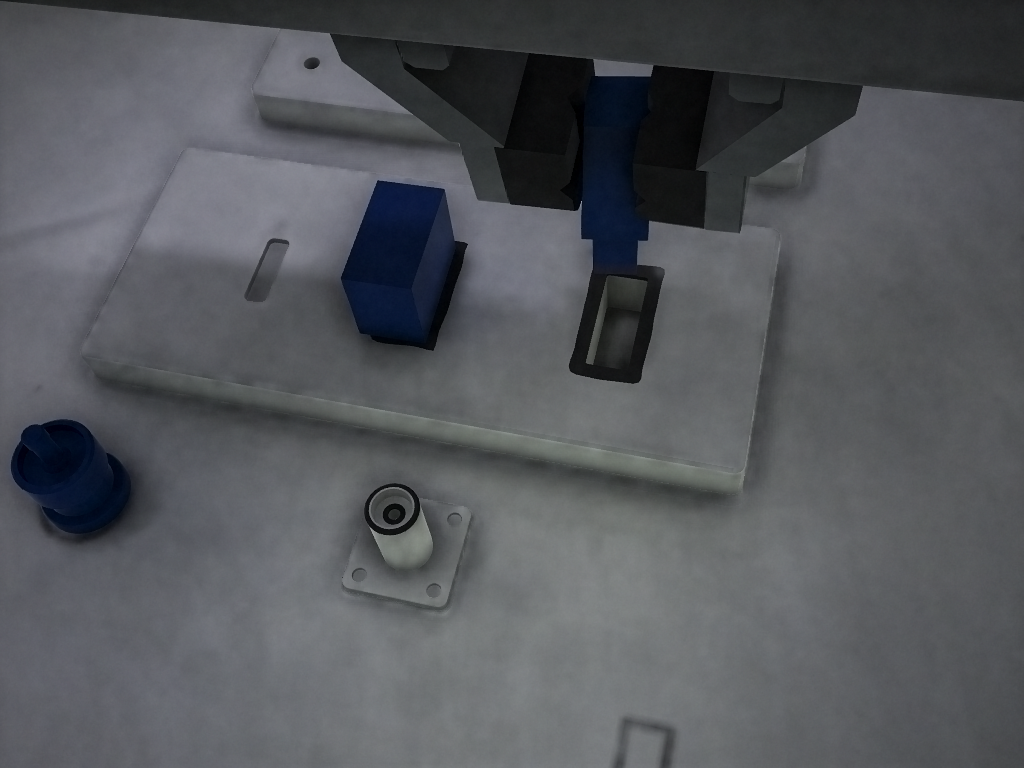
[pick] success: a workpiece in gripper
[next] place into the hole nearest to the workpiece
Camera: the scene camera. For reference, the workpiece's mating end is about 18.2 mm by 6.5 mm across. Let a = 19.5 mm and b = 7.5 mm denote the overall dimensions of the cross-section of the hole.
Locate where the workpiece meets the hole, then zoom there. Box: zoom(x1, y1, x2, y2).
zoom(370, 70, 820, 520)
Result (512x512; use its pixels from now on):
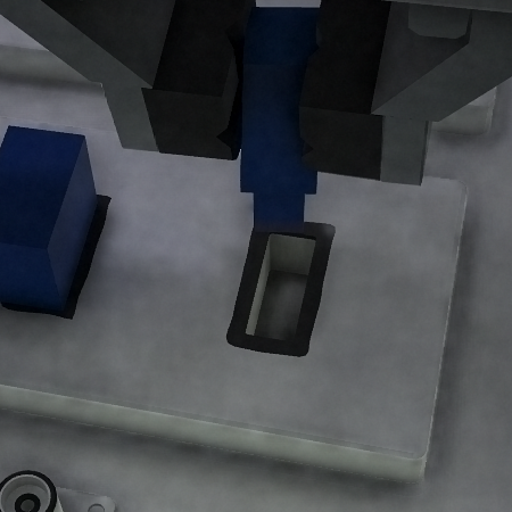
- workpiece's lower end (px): [281, 178]
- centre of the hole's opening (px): [281, 284]
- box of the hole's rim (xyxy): [243, 229, 317, 342]
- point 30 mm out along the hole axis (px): [282, 154]
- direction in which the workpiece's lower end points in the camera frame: [0.08, 0.54, 0.84]
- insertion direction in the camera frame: [0.07, 0.51, 0.86]
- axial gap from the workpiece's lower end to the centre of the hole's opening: 22.6 mm
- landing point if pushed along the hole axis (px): [280, 273]

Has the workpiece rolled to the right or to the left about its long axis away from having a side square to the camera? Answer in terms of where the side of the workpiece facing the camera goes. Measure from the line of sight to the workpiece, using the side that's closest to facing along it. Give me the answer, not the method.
left

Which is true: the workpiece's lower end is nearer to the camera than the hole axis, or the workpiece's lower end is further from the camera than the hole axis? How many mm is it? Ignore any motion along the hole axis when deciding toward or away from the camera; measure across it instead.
1.9 mm further

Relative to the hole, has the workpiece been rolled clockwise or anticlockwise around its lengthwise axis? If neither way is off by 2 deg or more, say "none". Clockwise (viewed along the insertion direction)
anticlockwise

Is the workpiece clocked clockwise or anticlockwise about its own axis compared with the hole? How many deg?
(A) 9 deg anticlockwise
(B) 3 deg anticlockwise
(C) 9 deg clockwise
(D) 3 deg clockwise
A

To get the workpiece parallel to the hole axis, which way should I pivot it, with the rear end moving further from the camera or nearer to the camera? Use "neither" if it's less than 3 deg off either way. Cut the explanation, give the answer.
neither

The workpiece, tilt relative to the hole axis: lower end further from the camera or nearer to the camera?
nearer

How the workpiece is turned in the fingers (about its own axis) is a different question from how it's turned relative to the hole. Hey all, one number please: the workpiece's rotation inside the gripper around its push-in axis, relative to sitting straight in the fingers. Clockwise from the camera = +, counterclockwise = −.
-9°
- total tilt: 2 deg
